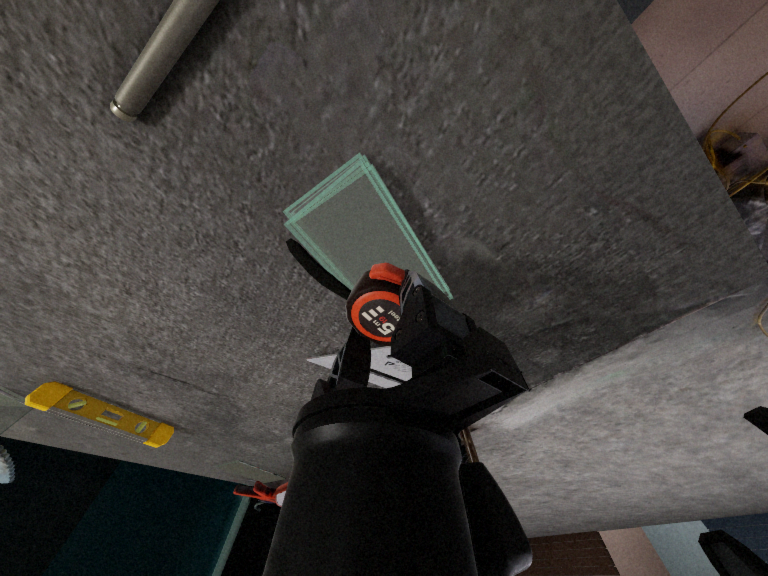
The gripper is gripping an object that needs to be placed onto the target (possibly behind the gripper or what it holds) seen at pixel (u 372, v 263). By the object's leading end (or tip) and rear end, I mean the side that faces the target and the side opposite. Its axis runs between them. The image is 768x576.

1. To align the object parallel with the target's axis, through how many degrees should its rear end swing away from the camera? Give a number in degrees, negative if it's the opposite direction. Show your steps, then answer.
Leading end at [355, 282]
30 mm back along its center line: [346, 301]
If it were straight, that would be at [350, 303]
The difference has a component of 0.9 px toward the camera
At about 0.94 px/mm, that's 0.9 / 0.94 = 1.0 mm
Its rear end leans asin(1.0 / 30) = 2° that way, so its leading end points away from the camera
Answer: +2

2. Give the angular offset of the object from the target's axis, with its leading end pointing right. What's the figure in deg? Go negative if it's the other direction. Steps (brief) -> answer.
Leading end at [355, 282]
30 mm back along its center line: [346, 301]
If it were straight, that would be at [350, 303]
The difference has a component of 4.6 px left
At about 1.27 px/mm, that's 4.6 / 1.27 = 3.6 mm
Its rear end leans asin(3.6 / 30) = 7° that way, so its leading end points right
Answer: +7

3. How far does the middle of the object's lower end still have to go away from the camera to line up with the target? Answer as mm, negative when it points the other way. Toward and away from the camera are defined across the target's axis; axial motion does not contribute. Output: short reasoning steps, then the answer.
Leading end at [355, 282], target at [372, 263]
Gap along the axis ≈ 22.7 mm
Pushed straight on, it lands at [358, 269]
Its miss has a component of 8.0 px away from the camera
Scale that way ≈ 0.87 px/mm
Offset = 8.0 / 0.87 = 9.2 mm
Answer: -9.2
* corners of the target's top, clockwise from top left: [280, 222], [361, 159], [447, 297], [379, 327]
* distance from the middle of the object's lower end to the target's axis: 15.2 mm
